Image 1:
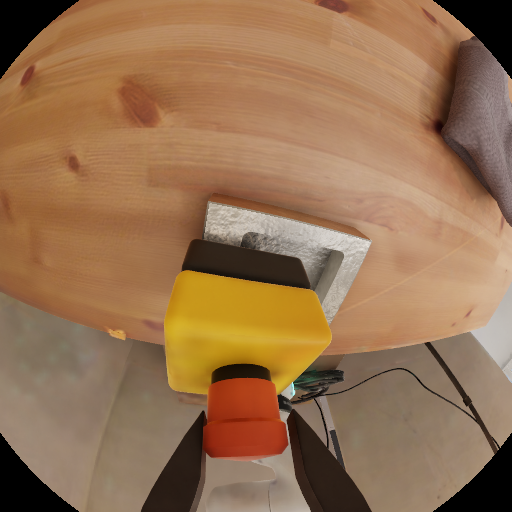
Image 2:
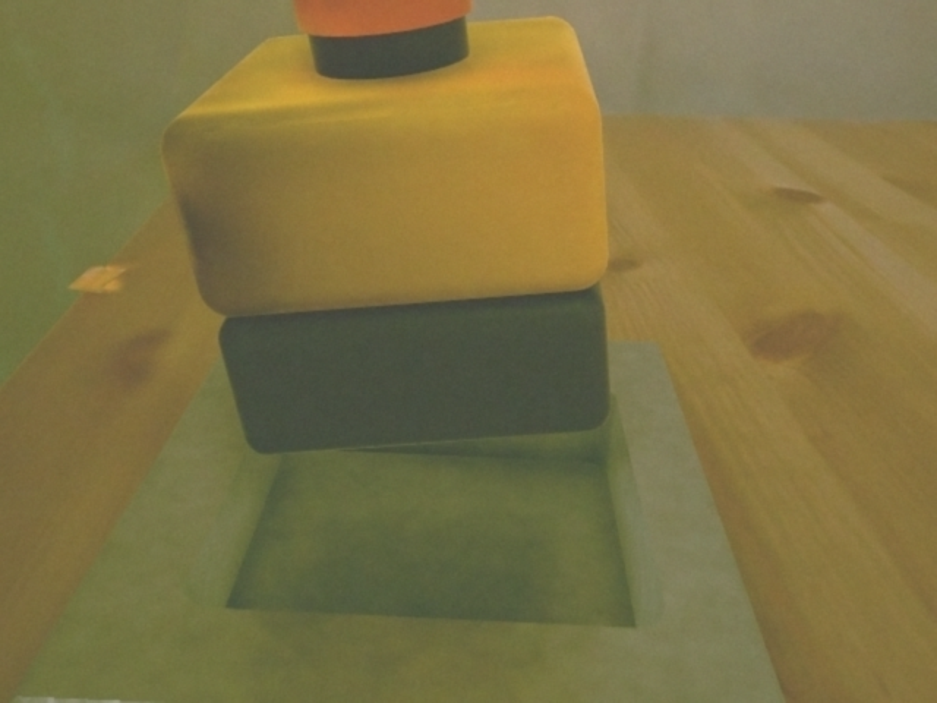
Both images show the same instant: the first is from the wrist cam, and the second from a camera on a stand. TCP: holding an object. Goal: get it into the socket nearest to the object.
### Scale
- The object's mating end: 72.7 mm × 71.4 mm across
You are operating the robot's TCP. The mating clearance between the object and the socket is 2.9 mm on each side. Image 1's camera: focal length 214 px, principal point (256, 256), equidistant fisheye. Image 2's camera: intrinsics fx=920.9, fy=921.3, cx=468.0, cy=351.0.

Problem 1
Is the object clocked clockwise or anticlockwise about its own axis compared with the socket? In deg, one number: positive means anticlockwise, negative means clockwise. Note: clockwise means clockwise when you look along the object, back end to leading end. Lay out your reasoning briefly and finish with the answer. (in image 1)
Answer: Across its leading end, its midline runs from (187, 279) to (283, 294)
Matched to the socket, that would run from (187, 279) to (284, 294)
So it's rolled about 1° clockwise
Answer: -1

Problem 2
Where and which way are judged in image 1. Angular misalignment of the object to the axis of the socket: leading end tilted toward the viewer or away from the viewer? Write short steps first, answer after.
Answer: If it were straight, the object would be seen about 35° from end-on
It's seen about 44° from end-on
Its back end leans 44 - 35 = 9° away from the viewer, so its leading end points toward the viewer
Answer: toward

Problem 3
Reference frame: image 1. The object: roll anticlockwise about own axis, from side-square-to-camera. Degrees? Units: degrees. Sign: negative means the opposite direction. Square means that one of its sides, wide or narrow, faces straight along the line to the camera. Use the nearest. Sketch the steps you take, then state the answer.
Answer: Across its leading end, its midline runs from (187, 279) to (283, 294)
Square to the camera, that would run from (187, 286) to (286, 287)
So it's rolled about 12° clockwise
Answer: -12

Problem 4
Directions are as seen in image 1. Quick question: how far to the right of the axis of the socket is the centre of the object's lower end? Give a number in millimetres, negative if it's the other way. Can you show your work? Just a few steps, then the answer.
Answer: Leading end at (237, 287), socket at (283, 287)
Gap along the axis ≈ 7.1 mm
Pushed straight in, it lands at (237, 282)
Its miss has a component of 44.8 px to the left
Scale that way ≈ 1.35 px/mm
Offset = 44.8 / 1.35 = 33.2 mm
Answer: -33.2

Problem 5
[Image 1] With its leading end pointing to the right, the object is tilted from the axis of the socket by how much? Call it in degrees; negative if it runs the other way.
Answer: 2

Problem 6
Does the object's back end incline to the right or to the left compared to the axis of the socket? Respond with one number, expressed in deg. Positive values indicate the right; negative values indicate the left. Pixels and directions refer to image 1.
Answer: -2

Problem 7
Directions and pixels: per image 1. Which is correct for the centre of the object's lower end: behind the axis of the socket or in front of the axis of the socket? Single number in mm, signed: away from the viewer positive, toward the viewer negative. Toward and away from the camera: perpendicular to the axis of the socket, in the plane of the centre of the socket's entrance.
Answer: -11.8

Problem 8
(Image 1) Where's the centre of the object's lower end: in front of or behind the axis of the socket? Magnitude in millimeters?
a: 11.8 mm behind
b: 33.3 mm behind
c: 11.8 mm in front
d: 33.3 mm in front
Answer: c

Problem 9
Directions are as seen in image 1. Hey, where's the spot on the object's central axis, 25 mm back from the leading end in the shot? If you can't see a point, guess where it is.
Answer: (237, 315)

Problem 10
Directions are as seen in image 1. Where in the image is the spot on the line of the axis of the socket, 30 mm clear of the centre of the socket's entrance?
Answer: (291, 313)

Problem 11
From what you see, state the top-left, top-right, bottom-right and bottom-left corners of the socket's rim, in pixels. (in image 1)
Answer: (243, 230), (346, 252), (310, 327), (224, 317)

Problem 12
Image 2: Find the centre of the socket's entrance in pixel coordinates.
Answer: (436, 475)

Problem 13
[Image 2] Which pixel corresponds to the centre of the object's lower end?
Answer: (439, 359)

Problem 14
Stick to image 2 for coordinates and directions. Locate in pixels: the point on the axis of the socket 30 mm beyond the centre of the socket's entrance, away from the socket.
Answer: (439, 335)

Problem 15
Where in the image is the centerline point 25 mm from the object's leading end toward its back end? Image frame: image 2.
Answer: (423, 256)

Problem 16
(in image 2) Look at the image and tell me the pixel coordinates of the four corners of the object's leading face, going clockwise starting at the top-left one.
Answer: (316, 306), (585, 282), (610, 434), (247, 462)

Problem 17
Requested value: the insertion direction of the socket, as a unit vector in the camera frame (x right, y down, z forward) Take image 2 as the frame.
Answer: [-0.03, 0.90, 0.45]

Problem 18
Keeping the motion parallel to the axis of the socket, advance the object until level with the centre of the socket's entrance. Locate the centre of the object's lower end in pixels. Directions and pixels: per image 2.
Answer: (438, 387)

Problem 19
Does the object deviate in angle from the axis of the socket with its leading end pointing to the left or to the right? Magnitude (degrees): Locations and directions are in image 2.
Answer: 9° right

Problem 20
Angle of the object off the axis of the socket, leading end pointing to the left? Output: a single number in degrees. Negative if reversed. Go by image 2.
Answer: -9
